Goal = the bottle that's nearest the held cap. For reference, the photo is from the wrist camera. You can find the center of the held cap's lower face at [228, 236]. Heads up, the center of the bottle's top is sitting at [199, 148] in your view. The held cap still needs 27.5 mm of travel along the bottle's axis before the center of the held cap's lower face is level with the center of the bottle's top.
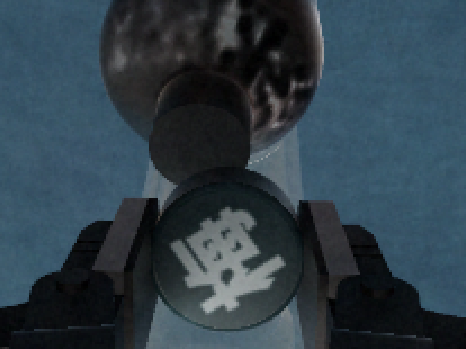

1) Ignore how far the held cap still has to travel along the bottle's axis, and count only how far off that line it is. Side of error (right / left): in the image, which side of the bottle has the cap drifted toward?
Right
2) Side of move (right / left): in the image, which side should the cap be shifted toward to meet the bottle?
Left
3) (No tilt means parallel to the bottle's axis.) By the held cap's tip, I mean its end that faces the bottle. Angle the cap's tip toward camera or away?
toward
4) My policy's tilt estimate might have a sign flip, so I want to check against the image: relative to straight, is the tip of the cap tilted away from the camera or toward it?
The tip is tilted away from the camera.
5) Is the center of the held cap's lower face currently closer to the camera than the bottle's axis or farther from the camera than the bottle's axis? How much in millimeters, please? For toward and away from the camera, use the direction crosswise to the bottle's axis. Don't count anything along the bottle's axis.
Farther, 3 mm
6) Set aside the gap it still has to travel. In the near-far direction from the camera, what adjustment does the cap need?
Move it nearer the camera.
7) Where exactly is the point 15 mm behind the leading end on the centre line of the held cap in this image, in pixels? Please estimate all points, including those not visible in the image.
[226, 261]
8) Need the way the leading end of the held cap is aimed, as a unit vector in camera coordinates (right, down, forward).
[0.00, -0.16, 0.99]
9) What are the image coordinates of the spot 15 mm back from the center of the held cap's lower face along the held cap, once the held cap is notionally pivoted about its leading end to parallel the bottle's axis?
[225, 286]
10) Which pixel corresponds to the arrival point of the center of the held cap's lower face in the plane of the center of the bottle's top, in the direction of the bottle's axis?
[231, 162]
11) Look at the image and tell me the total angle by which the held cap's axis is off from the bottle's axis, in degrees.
21°
